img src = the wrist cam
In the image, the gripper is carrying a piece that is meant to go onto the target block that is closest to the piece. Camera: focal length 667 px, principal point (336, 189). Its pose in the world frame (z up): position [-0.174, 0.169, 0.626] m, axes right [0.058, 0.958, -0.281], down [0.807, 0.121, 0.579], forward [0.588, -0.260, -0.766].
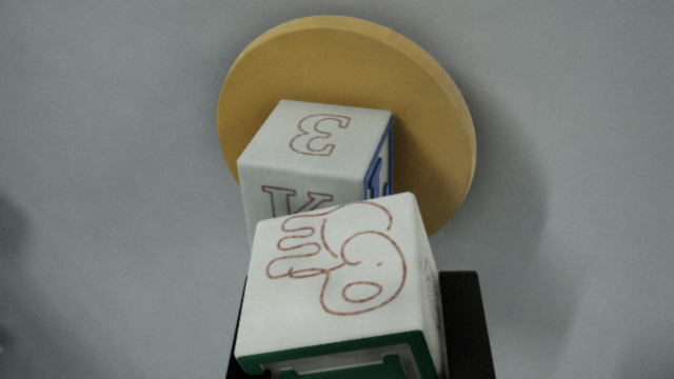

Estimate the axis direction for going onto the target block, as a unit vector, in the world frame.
[0.00, 0.00, -1.00]
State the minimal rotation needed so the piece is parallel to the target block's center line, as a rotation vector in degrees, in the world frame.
[14, -5, 0]
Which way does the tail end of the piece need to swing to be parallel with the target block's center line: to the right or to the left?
Left
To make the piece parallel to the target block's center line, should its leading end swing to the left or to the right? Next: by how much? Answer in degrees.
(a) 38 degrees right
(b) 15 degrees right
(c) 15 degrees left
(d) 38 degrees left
b
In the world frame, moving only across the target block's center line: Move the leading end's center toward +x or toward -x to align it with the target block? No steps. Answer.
+x
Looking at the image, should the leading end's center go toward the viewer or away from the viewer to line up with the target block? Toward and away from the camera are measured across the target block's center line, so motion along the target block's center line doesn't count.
Away
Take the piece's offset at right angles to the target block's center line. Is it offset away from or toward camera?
Toward
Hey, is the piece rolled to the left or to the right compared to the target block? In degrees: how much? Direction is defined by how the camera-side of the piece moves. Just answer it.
13 degrees left
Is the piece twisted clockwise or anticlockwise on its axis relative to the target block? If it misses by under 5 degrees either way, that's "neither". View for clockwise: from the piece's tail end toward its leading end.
Anticlockwise
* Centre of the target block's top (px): (302, 221)
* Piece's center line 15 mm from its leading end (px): (353, 319)
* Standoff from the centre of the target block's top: 1.92 cm
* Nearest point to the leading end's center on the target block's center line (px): (273, 277)
